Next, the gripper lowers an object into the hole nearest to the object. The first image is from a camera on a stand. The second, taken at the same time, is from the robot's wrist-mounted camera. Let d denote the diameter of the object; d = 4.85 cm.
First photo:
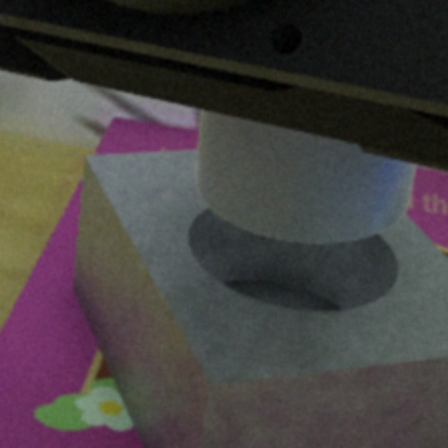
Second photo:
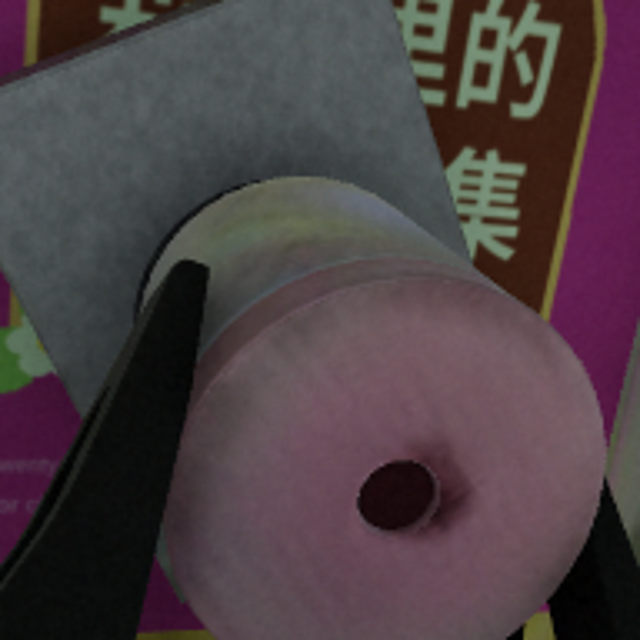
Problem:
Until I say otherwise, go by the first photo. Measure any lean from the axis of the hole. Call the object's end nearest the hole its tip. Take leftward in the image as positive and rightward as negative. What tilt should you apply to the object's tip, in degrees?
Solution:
4°

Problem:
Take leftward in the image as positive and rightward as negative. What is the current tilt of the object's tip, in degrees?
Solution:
-4°

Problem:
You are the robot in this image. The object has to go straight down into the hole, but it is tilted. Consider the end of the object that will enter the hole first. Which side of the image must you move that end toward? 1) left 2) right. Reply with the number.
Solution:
1

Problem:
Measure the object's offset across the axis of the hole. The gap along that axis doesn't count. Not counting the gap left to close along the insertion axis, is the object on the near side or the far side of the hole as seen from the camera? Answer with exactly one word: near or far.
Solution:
far

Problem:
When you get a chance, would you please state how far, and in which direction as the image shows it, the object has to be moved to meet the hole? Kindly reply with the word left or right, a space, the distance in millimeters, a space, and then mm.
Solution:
right 1.2 mm

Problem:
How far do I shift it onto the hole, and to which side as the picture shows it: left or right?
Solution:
1.2 mm to the right

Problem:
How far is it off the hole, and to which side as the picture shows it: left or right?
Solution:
1.2 mm to the left
